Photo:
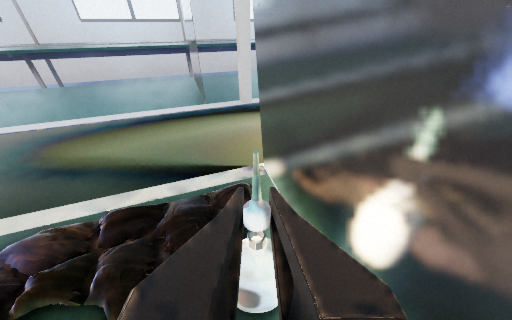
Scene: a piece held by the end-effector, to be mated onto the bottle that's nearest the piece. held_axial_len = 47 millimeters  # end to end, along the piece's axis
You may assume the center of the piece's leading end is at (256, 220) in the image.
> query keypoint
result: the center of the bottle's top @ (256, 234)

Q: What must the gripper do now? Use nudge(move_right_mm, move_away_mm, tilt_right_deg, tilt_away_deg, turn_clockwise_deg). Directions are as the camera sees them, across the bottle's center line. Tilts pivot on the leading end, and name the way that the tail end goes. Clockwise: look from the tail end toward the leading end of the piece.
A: nudge(-0.2, 2.7, 0, 0, 0)
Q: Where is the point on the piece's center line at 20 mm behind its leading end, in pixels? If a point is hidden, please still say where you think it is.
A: (256, 195)
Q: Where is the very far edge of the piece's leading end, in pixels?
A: (256, 209)
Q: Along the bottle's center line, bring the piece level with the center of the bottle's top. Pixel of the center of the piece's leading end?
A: (257, 238)
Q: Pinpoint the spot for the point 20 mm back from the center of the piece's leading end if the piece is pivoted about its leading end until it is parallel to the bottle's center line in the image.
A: (256, 195)
